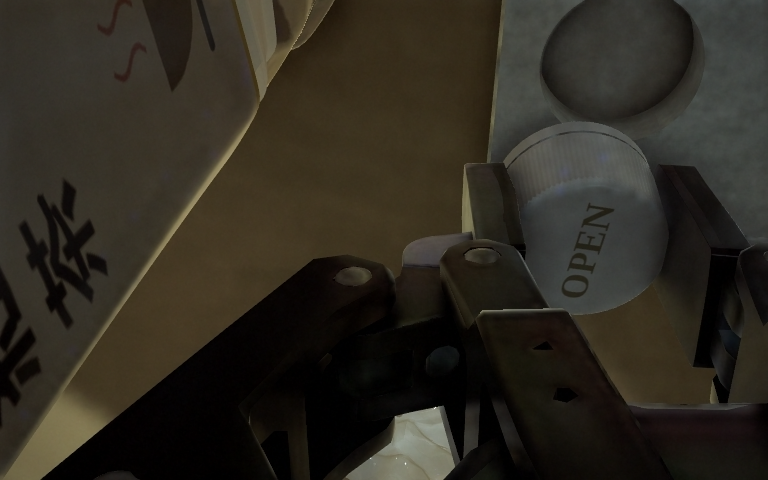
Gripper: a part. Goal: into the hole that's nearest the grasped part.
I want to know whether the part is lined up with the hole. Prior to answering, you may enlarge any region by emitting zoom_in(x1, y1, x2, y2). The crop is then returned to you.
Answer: zoom_in(318, 0, 768, 450)
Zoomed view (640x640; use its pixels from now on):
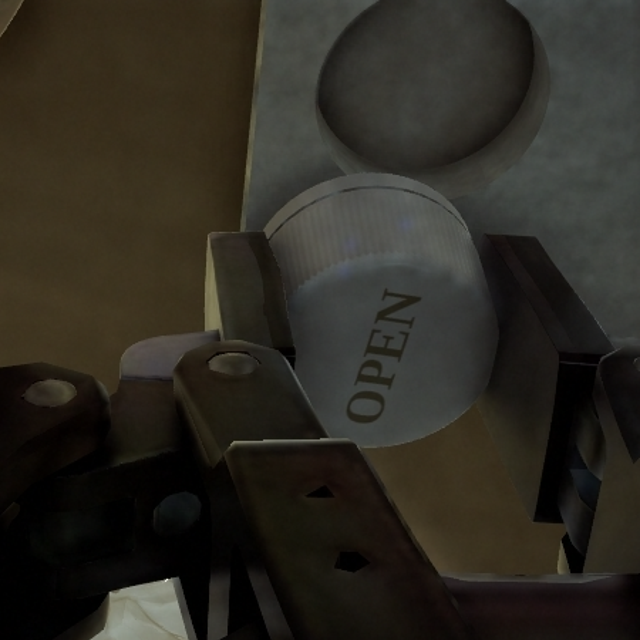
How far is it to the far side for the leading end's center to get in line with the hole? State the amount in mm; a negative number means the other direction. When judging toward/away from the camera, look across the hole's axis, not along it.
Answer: -18
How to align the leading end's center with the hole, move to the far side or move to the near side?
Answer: Near side
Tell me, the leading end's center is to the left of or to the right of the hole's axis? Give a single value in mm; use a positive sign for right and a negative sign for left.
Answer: -14
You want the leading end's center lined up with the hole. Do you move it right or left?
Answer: Right
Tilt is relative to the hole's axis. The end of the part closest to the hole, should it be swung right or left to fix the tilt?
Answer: It should be swung right.
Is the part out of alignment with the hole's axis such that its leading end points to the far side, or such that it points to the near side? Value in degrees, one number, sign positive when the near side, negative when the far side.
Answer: +5
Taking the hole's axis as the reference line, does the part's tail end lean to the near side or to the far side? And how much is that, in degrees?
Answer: 5° to the far side
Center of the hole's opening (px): [430, 97]
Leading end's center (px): [359, 273]
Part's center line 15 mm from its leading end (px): [375, 331]
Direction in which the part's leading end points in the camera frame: [0.04, -0.55, 0.84]
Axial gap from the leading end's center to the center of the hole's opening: 14 mm
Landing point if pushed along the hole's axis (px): [354, 232]
